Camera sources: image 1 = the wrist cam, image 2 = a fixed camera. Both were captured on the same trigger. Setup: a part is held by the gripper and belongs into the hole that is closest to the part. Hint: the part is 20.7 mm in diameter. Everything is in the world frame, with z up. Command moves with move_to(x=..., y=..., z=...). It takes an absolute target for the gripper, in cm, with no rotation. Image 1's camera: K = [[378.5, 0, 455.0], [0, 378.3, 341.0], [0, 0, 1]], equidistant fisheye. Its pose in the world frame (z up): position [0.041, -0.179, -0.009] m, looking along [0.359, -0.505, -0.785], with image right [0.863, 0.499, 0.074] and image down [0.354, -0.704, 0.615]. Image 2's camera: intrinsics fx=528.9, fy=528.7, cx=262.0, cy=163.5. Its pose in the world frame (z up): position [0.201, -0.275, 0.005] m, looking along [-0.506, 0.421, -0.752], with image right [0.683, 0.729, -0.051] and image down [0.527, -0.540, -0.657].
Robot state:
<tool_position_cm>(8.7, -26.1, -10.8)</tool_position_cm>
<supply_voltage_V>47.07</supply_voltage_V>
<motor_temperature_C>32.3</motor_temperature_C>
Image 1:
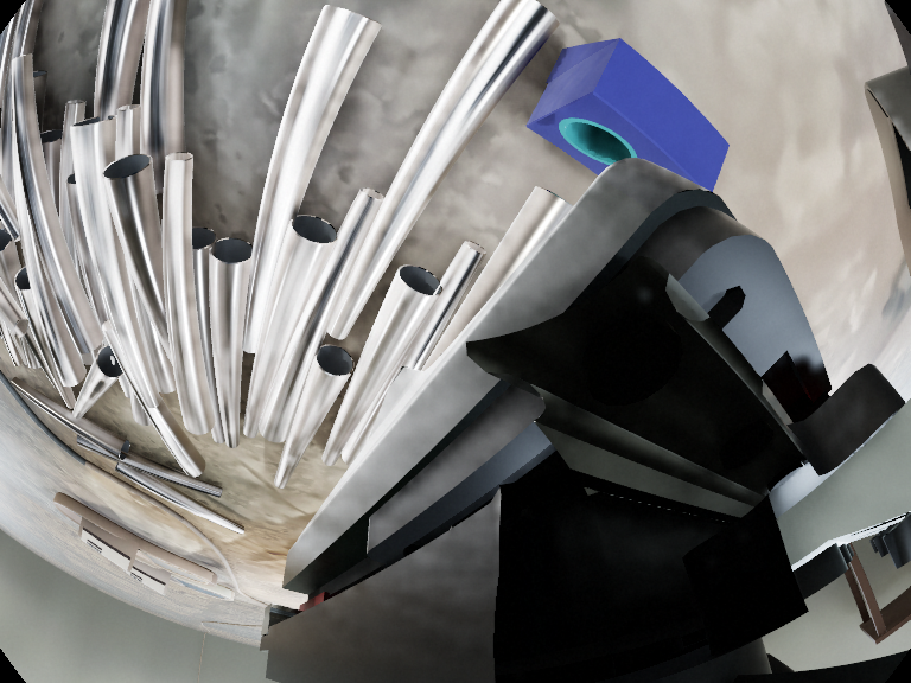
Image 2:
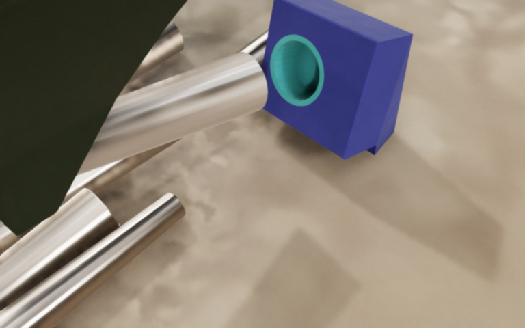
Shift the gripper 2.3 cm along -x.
move_to(x=6.4, y=-26.1, z=-10.8)
